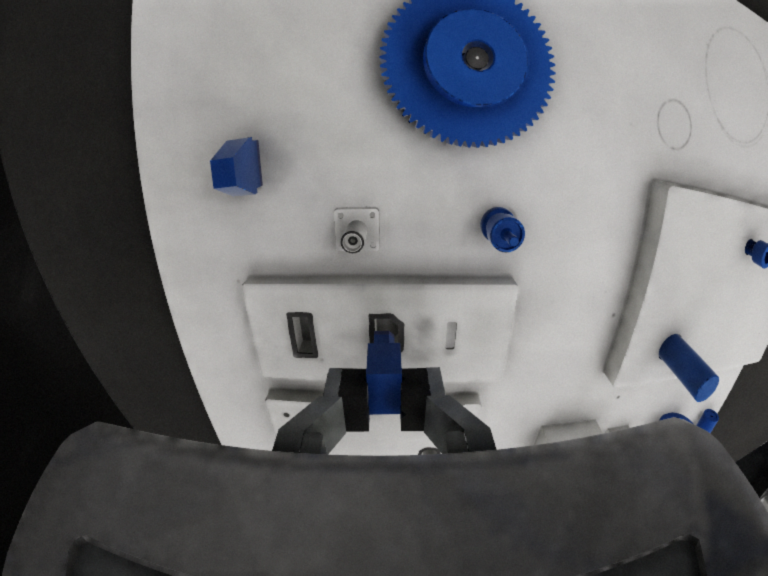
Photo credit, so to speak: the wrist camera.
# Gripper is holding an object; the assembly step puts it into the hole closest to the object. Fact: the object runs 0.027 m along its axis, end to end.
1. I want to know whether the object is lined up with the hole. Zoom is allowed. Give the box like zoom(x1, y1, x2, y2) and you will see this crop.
zoom(310, 290, 440, 420)
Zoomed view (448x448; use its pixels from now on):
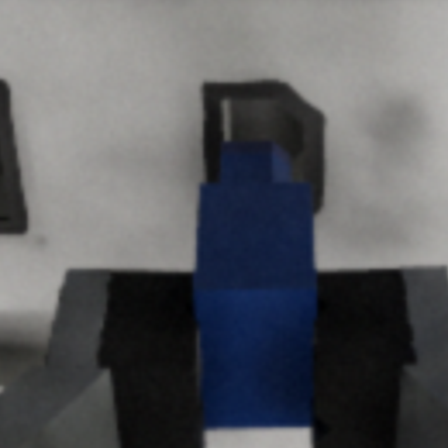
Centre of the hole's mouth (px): (263, 163)
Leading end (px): (257, 197)
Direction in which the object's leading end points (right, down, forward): [0.00, -0.50, 0.87]
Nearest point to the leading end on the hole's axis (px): (261, 196)
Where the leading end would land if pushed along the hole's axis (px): (259, 164)
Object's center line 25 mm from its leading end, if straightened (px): (247, 336)
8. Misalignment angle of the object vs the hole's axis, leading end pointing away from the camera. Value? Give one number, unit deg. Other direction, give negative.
-4
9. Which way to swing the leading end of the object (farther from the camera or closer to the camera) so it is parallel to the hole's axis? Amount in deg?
Farther, 4 deg
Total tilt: 5 deg
